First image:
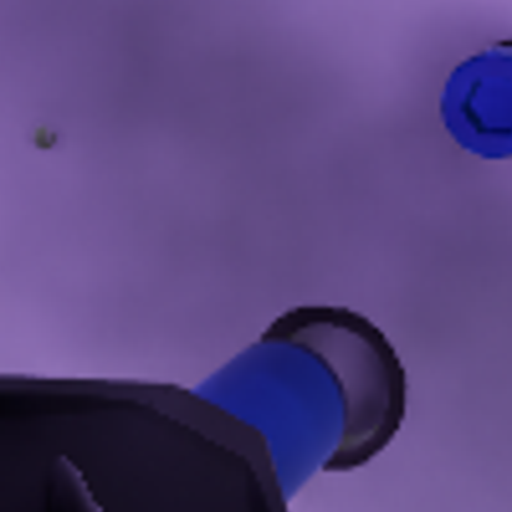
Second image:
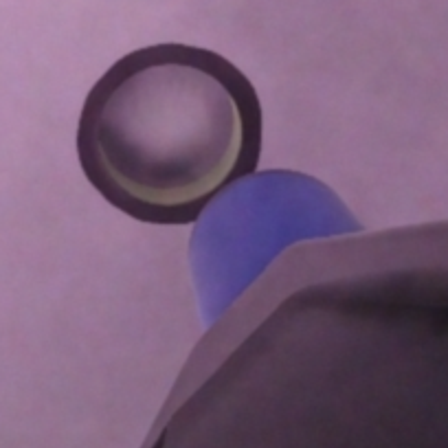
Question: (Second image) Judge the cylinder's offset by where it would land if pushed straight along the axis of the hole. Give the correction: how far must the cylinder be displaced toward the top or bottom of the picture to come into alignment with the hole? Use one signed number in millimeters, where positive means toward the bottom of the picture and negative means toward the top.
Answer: -4 mm
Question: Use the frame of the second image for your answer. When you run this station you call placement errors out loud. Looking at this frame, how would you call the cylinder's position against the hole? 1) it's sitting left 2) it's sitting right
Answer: 2
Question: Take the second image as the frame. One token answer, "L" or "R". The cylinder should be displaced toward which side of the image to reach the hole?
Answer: L
